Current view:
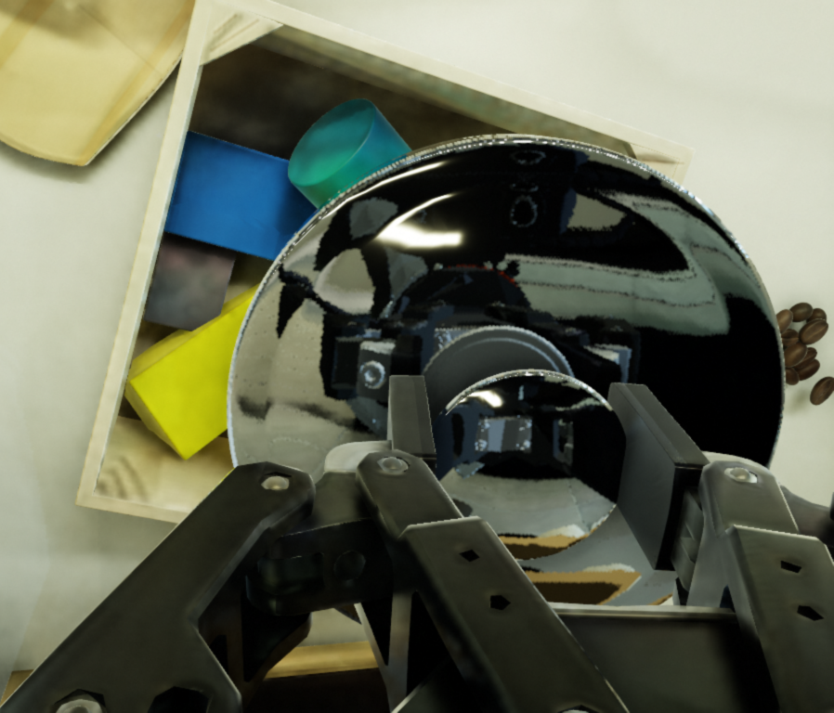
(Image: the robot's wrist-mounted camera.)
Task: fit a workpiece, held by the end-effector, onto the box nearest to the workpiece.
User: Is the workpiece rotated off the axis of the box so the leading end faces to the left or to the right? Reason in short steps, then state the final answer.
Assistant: Leading end at (493, 399)
30 mm back along its center line: (515, 450)
If it were straight, that would be at (541, 445)
The difference has a component of 25.4 px to the left
At about 4.48 px/mm, that's 25.4 / 4.48 = 5.7 mm
Its back end leans asin(5.7 / 30) = 11° that way, so its leading end points to the right
So: right

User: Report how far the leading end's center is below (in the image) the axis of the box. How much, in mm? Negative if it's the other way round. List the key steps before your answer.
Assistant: Leading end at (493, 399), box at (388, 325)
Gap along the axis ≈ 16.6 mm
Pushed straight on, it lands at (471, 379)
Its miss has a component of 58.5 px toward the bottom of the picture
Scale that way ≈ 3.66 px/mm
Offset = 58.5 / 3.66 = 16.0 mm
So: 16.0

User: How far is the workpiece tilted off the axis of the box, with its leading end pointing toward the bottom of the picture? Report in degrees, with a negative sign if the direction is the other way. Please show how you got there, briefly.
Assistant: Leading end at (493, 399)
30 mm back along its center line: (515, 450)
If it were straight, that would be at (541, 445)
The difference has a component of 3.8 px toward the bottom of the picture
At about 4.39 px/mm, that's 3.8 / 4.39 = 0.9 mm
Its back end leans asin(0.9 / 30) = 2° that way, so its leading end points toward the top of the picture
So: -2

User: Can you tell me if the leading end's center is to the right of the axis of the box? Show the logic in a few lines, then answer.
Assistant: Leading end at (493, 399), box at (388, 325)
Gap along the axis ≈ 16.6 mm
Pushed straight on, it lands at (471, 379)
Its miss has a component of 84.9 px to the right
Scale that way ≈ 3.68 px/mm
Offset = 84.9 / 3.68 = 23.1 mm
So: yes

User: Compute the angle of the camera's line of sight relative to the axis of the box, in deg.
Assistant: 19

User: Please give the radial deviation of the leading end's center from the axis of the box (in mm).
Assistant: 28.1
